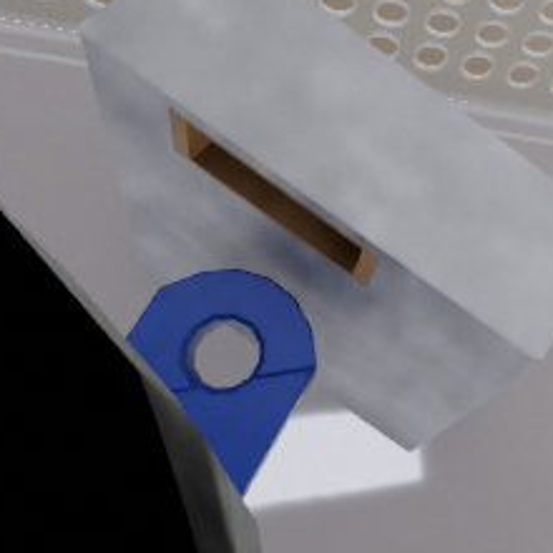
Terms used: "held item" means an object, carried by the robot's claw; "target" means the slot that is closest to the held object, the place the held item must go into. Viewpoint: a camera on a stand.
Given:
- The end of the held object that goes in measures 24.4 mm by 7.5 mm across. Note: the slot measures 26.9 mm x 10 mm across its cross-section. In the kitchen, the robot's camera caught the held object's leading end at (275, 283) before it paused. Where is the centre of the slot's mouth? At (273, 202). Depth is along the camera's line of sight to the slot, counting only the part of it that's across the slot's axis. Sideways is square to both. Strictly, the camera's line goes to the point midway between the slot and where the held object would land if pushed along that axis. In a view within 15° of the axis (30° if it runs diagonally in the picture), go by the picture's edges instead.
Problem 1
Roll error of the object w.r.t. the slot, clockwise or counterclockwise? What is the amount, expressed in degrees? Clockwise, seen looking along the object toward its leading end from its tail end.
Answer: Counterclockwise, 0.7°
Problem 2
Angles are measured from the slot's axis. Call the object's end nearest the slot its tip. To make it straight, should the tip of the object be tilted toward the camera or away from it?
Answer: The tip should be tilted 10.6° away from the camera.
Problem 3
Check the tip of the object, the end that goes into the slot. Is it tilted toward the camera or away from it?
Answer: Toward the camera
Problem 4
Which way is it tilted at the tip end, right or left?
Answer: left
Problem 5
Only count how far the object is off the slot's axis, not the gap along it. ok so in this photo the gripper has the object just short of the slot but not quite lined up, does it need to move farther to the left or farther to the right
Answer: farther to the left
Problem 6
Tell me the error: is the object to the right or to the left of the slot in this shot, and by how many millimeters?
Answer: To the right, 7.7 millimeters
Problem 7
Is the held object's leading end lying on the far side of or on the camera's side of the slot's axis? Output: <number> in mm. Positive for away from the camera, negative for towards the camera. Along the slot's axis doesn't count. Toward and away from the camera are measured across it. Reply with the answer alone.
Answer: 16.5
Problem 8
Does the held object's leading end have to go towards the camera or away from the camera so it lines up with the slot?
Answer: Towards
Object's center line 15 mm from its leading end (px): (213, 373)
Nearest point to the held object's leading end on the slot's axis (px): (255, 220)
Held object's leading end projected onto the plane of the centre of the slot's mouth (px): (290, 266)
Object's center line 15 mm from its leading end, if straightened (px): (202, 365)
